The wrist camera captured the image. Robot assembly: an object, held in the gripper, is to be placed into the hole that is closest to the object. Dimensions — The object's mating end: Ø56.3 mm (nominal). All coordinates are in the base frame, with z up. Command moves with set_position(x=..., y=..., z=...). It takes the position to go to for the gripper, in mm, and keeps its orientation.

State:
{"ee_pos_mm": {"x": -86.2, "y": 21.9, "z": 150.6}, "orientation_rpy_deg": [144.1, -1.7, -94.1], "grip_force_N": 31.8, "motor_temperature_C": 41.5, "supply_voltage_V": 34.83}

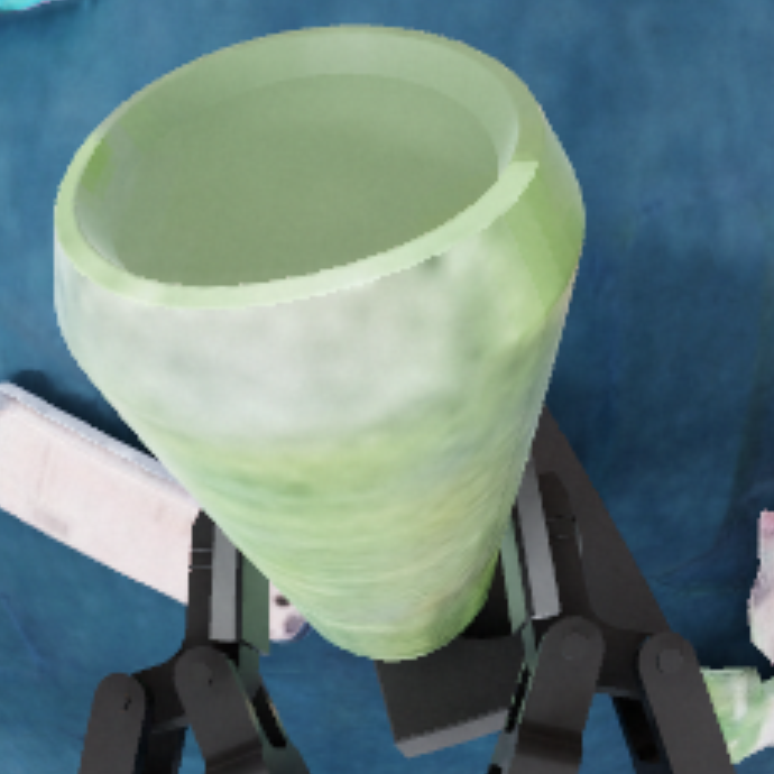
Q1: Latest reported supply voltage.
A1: 34.83 V
